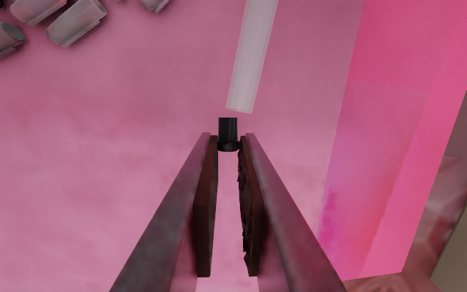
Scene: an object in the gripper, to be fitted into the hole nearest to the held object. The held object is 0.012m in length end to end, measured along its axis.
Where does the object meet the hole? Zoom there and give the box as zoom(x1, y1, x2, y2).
zoom(190, 100, 290, 200)
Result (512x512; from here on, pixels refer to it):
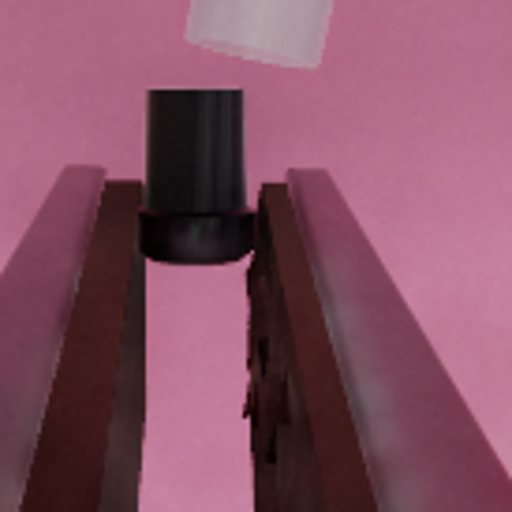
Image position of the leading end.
x=195, y=89
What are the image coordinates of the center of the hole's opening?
x=251, y=52
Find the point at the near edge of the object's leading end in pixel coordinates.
x=192, y=89
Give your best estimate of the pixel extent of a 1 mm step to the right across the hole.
14.3
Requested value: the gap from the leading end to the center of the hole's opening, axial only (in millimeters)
3
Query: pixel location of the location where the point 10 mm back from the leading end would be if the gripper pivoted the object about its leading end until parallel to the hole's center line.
x=168, y=223
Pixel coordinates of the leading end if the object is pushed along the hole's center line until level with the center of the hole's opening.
x=204, y=43
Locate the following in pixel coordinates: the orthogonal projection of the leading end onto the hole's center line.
x=241, y=98
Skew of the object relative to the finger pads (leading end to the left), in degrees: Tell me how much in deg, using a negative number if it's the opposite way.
1.1
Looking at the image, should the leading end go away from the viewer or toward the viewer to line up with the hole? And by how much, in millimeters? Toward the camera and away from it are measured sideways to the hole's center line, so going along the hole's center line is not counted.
Hard to tell from this view: probably between 3 mm toward and 8 mm away. I'd look again from closer, or from another side.
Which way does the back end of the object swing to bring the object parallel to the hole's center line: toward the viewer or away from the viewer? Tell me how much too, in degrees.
7.6° away
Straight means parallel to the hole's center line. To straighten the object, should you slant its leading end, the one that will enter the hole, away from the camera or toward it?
toward
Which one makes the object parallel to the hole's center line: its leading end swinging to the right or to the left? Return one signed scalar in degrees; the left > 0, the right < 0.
-12.0
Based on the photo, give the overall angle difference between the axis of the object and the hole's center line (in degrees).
14.1
